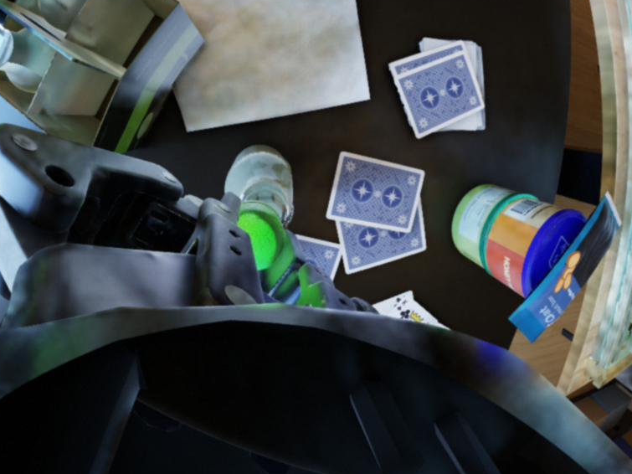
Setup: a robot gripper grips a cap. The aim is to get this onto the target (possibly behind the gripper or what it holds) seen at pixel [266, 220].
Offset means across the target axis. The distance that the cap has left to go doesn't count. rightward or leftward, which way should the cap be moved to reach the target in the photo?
rightward
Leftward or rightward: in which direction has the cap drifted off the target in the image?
Leftward
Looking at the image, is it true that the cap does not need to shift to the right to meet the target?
No
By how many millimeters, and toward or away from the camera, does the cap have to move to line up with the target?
1.8 mm toward the camera.
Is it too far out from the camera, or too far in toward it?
Too far out from the camera, 1.8 mm.
